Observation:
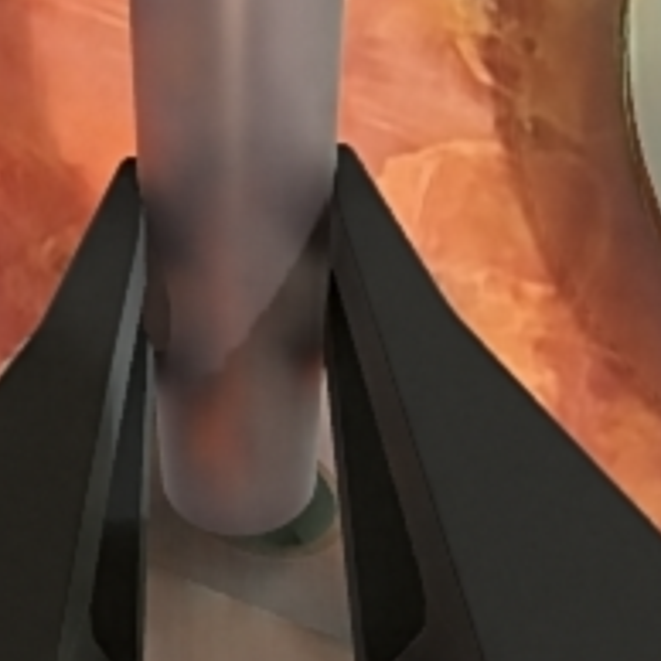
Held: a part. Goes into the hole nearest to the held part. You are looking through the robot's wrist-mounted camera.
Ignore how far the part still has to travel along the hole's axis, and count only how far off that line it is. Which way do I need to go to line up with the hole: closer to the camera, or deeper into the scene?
Deeper into the scene.
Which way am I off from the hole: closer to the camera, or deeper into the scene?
Closer to the camera.
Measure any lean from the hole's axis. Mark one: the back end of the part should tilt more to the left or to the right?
right
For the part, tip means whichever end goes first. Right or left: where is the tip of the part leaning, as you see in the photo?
right
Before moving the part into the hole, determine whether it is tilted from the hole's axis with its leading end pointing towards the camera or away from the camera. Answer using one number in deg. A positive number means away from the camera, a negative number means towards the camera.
+13.3
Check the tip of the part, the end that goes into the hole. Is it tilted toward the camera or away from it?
Away from it
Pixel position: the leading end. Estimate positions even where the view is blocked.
(239,476)
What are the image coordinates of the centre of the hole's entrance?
(258,487)
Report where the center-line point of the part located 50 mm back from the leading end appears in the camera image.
(236,195)
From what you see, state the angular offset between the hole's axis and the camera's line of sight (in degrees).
50.6°
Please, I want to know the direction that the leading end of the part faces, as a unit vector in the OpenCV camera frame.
[-0.03, 0.89, 0.45]
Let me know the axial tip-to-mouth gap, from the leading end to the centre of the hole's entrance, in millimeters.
6.1 mm
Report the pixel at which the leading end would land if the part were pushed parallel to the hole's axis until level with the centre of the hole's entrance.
(227,504)
